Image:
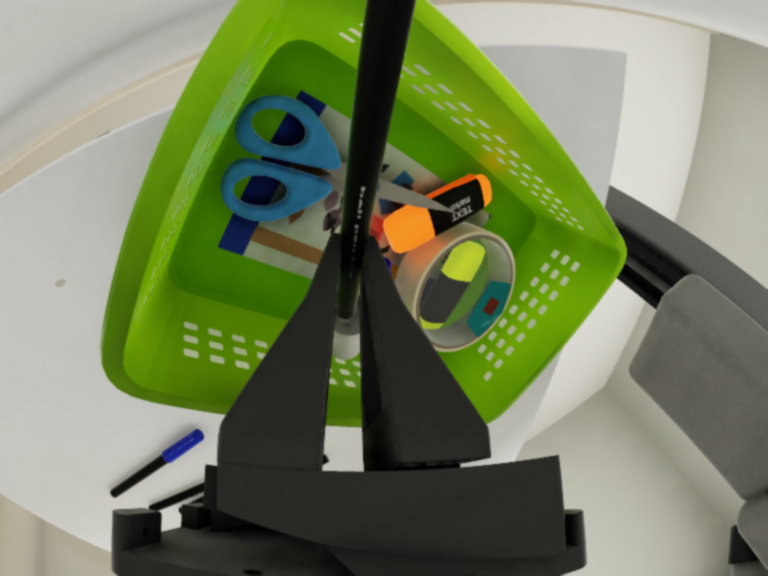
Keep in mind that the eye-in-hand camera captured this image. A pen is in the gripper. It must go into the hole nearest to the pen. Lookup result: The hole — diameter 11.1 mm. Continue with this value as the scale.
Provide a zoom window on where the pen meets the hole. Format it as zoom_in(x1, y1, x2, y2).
zoom_in(300, 250, 400, 350)
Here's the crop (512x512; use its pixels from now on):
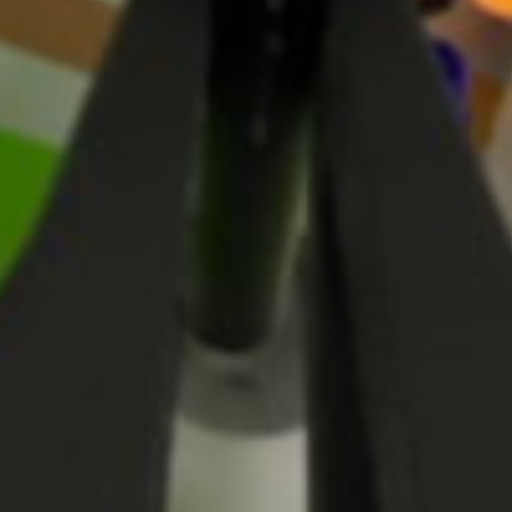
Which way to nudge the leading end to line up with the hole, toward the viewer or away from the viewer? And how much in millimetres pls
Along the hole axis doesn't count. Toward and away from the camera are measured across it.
toward, 1 mm
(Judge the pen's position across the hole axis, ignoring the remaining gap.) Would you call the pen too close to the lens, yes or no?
No
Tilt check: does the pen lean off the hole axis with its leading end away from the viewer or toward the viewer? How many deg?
toward, 5.2 degrees
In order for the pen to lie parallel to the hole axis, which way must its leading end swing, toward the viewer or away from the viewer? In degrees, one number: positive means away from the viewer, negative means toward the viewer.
5.2
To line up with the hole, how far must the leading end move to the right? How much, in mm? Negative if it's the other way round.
2
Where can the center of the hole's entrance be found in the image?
(250, 326)
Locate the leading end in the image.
(229, 309)
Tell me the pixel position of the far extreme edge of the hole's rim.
(259, 268)
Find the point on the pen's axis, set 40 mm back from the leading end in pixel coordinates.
(262, 45)
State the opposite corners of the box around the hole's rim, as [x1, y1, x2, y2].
[186, 267, 313, 387]
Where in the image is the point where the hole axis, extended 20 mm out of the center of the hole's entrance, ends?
(266, 234)
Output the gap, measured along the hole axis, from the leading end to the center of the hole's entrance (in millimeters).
1 mm
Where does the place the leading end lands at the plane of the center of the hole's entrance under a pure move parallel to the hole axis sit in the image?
(228, 314)
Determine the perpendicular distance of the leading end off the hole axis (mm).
2 mm
